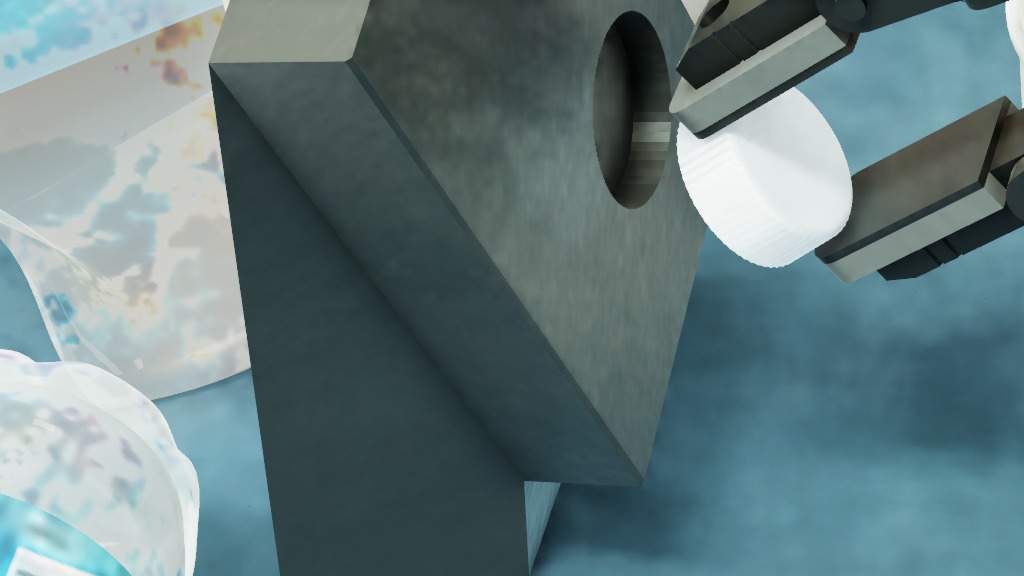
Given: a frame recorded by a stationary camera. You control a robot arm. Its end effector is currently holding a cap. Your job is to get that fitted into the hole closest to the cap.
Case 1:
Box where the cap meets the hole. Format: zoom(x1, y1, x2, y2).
zoom(460, 26, 1010, 576)
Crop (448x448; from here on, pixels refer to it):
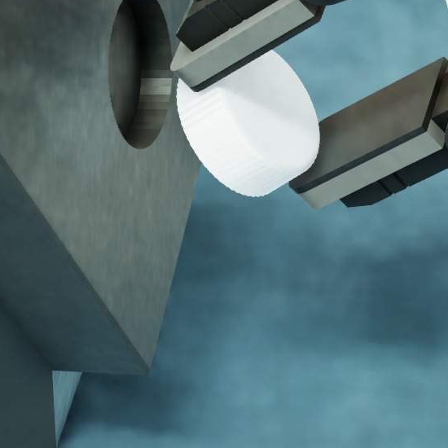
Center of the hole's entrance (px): (141, 68)
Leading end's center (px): (229, 128)
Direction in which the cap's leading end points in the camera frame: [-0.67, 0.41, 0.61]
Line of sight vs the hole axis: 67°
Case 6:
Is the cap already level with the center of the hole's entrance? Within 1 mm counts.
No
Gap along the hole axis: 18.3 mm
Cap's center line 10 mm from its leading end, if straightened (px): (274, 128)
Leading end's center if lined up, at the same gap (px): (222, 68)
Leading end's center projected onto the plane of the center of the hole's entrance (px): (148, 127)
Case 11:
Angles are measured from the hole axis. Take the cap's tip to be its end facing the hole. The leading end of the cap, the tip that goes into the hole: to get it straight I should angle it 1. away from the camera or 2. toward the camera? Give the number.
2
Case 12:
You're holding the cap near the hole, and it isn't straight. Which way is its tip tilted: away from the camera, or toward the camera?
away
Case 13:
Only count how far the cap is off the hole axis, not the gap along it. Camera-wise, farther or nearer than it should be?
Farther
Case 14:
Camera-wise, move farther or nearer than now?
Nearer
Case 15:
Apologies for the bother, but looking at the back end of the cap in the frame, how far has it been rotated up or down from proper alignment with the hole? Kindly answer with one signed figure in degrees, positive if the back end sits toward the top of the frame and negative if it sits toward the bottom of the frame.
+26°
